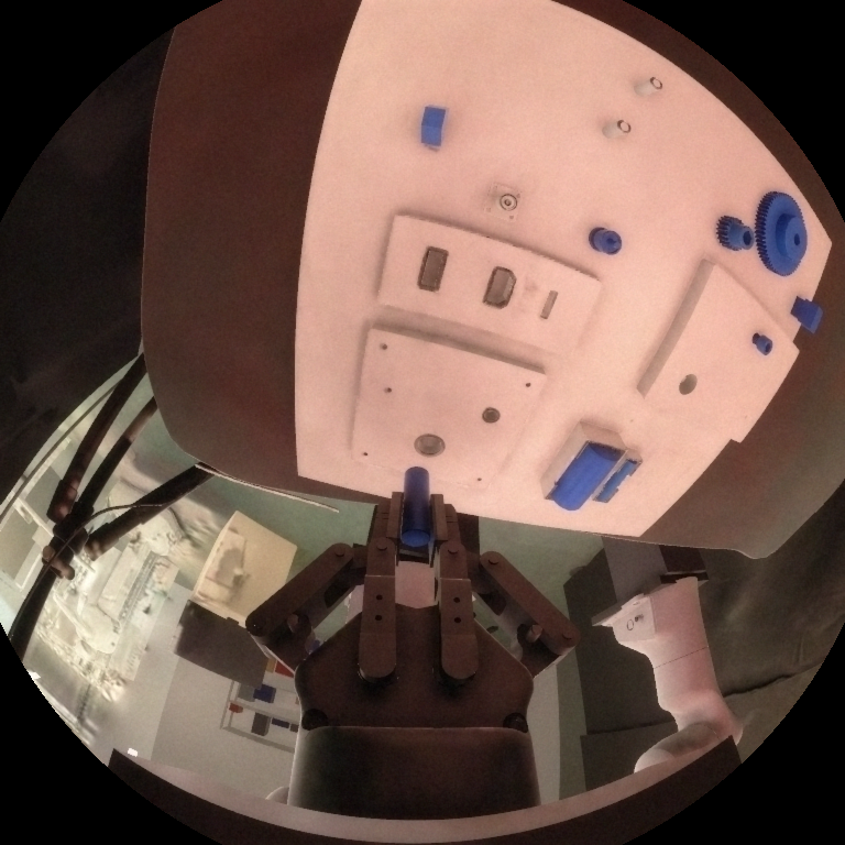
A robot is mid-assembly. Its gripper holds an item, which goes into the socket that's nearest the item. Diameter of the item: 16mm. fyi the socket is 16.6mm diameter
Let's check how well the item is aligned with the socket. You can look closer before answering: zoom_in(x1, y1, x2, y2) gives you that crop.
zoom_in(320, 400, 510, 590)
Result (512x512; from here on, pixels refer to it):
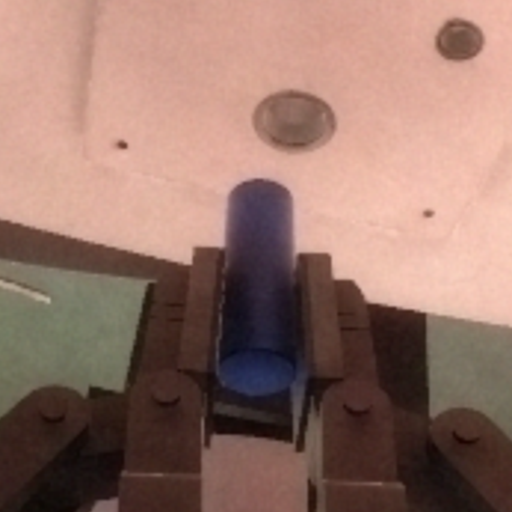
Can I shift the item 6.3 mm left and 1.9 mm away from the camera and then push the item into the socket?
No. That move goes the wrong way. Tilt the item's rear end 4 degrees left and 5 degrees away from the camera, pivoting on its leading end. Shift the item 6.3 mm right and 1.9 mm away from the camera. Then push it straight in.
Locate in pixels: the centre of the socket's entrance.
(294, 122)
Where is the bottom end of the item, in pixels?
(260, 202)
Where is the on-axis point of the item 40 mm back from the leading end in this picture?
(257, 336)
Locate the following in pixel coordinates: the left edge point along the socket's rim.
(262, 118)
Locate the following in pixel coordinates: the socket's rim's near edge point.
(297, 98)
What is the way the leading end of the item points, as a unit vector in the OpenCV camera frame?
[0.00, -0.55, 0.83]
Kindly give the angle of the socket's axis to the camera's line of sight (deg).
43 degrees
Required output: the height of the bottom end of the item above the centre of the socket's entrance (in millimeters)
31.1 mm
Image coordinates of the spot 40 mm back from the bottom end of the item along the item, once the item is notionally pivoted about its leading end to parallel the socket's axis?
(242, 345)
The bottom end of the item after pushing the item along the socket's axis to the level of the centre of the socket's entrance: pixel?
(271, 114)
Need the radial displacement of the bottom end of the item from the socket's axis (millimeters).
6.5 mm
